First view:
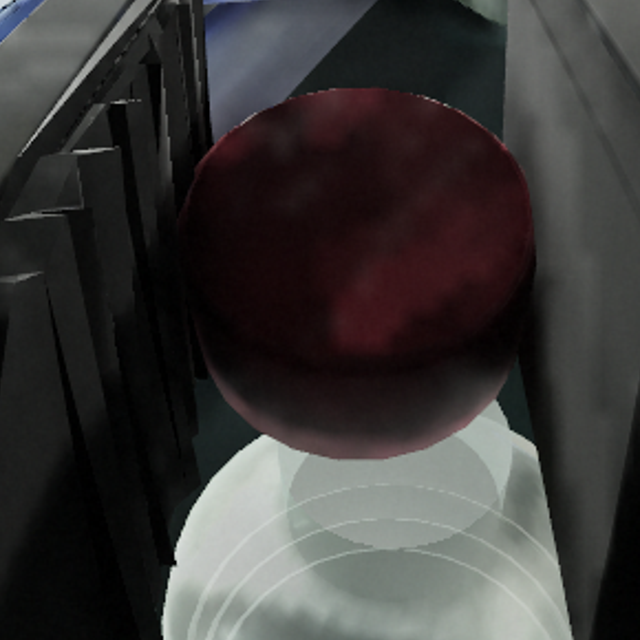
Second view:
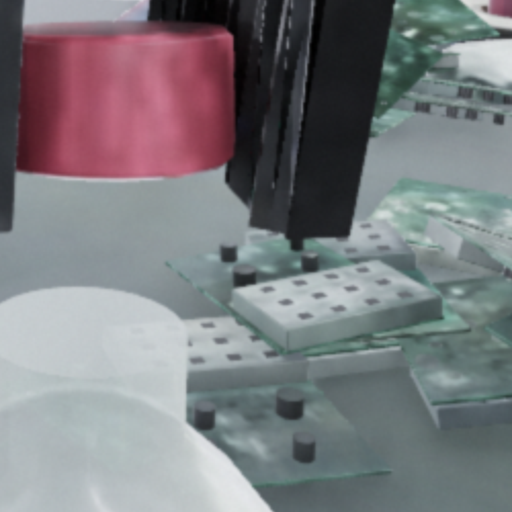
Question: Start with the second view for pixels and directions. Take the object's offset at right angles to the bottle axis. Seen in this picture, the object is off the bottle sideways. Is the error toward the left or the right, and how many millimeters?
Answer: Toward the right, 2.7 mm
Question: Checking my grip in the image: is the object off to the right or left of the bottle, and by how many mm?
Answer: Right, 2.7 mm
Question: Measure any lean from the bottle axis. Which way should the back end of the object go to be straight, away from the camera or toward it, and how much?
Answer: Toward the camera, 7.9 degrees.
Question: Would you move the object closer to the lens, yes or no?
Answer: Yes
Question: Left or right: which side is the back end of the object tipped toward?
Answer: Left
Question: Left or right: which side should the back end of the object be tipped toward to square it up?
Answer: Right
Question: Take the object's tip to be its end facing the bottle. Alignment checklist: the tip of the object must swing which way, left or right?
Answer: left
